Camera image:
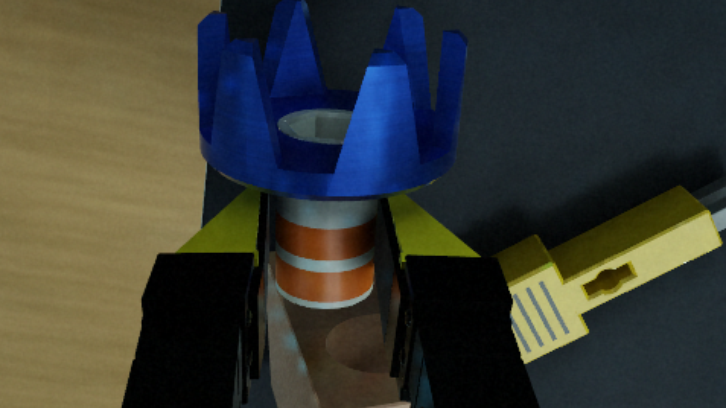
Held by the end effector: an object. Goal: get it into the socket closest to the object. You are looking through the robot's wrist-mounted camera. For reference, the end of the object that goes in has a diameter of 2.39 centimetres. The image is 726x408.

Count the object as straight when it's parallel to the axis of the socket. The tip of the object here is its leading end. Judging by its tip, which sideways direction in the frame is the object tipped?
Left

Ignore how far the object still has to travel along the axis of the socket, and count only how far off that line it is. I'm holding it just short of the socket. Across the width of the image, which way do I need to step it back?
To the right.

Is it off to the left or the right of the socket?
left

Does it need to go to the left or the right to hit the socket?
right

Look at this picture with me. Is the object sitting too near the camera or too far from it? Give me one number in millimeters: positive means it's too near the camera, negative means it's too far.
+2 mm

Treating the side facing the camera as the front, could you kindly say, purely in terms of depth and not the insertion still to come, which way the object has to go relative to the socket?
Toward the back
